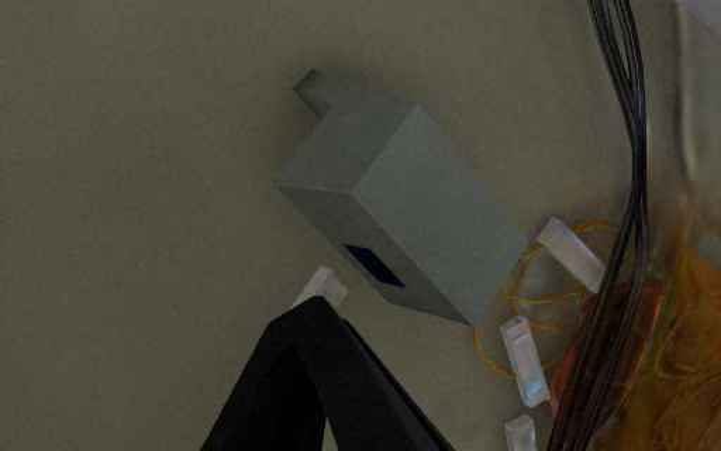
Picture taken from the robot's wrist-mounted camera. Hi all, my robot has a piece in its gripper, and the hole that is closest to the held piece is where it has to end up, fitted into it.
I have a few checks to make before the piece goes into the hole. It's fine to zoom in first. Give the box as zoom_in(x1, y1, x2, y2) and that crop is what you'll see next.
zoom_in(270, 140, 450, 320)
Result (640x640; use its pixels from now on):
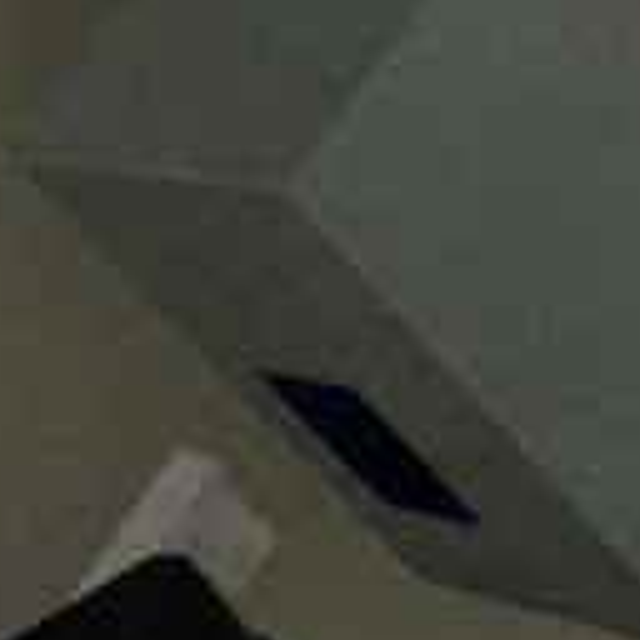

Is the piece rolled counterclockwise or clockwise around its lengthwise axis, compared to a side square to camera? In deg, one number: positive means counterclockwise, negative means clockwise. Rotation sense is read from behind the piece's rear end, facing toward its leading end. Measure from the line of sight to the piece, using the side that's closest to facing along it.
-35

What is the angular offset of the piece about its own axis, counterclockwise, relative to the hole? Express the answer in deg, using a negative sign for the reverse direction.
-3

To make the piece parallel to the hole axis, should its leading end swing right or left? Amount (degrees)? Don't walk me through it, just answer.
Right, 1°

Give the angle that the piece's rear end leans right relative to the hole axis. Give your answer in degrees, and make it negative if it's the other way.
1
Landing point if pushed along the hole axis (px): x=276, y=428

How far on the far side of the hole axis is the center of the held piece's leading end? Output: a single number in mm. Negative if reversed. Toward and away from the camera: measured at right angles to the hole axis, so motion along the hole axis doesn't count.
8.7

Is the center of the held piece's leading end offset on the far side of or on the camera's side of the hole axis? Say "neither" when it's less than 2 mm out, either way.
Far side

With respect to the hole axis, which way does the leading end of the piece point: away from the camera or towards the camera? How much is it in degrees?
Away, 1°
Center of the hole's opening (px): x=370, y=448
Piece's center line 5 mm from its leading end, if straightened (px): x=187, y=551
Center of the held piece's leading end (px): x=233, y=488
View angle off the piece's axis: 75°
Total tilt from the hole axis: 1°
